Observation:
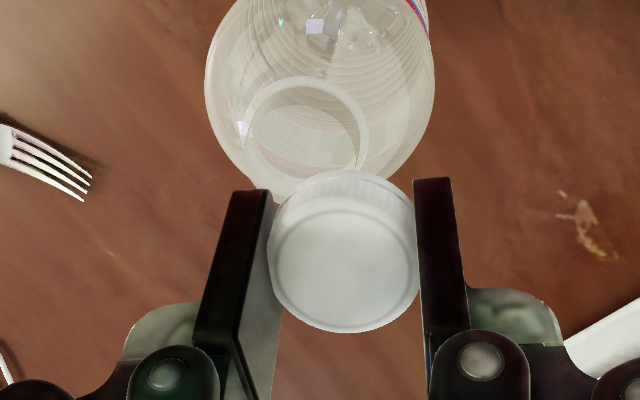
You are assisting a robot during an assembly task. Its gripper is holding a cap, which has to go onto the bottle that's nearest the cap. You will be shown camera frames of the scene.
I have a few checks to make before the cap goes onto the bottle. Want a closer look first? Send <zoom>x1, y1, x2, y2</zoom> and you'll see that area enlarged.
<zoom>90, 20, 470, 400</zoom>
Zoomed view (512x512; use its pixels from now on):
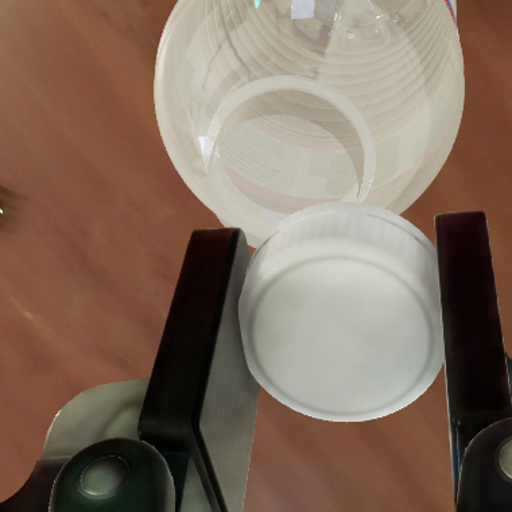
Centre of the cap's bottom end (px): (347, 295)
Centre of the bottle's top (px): (281, 187)
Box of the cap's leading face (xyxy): [245, 200, 450, 381]
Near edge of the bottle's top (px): (294, 115)
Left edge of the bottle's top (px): (205, 172)
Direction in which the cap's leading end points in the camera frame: [0.11, -0.43, 0.90]
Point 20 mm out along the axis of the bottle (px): (265, 245)
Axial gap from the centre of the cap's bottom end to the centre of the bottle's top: 23.8 mm
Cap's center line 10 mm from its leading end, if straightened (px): (342, 334)
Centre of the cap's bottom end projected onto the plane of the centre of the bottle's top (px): (355, 219)
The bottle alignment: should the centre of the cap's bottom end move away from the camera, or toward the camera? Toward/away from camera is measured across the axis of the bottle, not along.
Toward
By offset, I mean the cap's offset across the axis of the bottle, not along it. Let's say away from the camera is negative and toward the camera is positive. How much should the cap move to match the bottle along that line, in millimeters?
+3.2 mm
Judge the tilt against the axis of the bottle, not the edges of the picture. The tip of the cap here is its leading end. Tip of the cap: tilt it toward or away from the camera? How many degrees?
Toward, 2°
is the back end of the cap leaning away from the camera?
no
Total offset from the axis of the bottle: 13.1 mm
